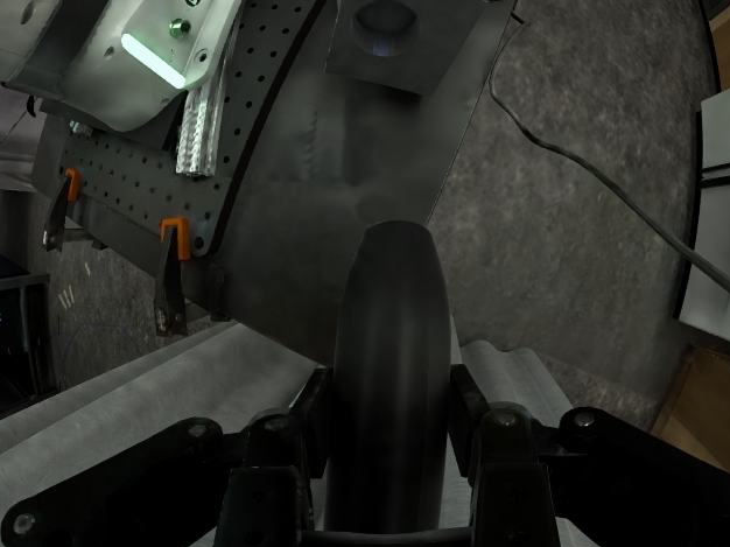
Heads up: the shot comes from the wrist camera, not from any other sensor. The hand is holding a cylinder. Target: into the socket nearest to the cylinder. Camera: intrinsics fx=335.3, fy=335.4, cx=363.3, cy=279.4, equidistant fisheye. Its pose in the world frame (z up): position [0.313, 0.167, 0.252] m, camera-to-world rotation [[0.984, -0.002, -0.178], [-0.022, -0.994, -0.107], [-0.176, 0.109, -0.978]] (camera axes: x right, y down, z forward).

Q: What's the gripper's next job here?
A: Move the cylinder 6.6 mm left and 4.8 mm closer to the camera. Then slide it straight in.
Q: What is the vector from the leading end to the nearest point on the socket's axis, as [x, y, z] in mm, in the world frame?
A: [-6.0, 2.2, 5.1]
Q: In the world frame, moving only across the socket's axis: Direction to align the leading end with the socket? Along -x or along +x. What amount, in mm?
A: -x, 6.0 mm
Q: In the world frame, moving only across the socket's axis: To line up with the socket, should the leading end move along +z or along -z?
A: +z
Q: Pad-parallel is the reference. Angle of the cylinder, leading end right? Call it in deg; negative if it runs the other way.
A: 5
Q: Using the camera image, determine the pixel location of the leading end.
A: x=397, y=233
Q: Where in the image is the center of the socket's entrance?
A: x=385, y=29
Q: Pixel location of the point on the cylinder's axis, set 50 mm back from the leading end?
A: x=392, y=371
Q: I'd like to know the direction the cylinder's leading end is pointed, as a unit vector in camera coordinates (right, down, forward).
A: [0.06, -0.96, 0.29]
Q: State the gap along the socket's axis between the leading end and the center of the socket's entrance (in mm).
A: 134.8 mm
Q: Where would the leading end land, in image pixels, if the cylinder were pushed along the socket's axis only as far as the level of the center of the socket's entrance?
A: x=396, y=36
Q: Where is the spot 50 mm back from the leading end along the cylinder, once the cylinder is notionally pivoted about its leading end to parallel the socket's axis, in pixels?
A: x=394, y=371
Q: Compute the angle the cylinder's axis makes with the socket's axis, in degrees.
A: 1°
